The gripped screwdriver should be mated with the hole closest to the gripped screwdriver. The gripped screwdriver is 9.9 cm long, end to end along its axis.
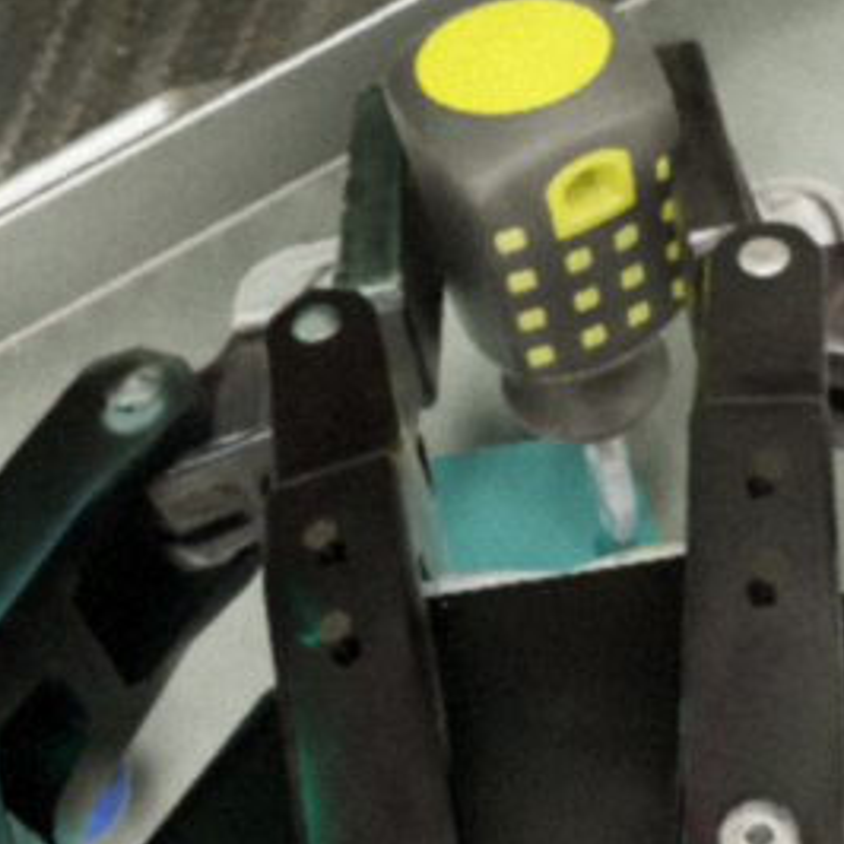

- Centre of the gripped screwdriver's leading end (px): (624, 538)
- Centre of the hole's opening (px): (618, 549)
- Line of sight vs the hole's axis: 35°
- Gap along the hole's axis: 3 mm
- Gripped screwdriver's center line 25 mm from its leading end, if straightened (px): (636, 439)
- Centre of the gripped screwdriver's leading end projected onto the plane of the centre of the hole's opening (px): (622, 549)
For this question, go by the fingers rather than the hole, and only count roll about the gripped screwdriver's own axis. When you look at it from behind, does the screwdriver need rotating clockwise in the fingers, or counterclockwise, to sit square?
clockwise
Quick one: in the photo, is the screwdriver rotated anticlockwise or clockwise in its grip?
It's rotated anticlockwise in its grip.
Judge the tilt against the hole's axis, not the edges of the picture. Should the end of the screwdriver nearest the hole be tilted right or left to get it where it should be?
left
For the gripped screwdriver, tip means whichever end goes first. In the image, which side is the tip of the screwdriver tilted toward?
Right
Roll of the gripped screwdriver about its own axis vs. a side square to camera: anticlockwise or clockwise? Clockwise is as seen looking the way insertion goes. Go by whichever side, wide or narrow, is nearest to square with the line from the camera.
Anticlockwise
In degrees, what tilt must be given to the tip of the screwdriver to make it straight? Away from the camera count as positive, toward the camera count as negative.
-4°
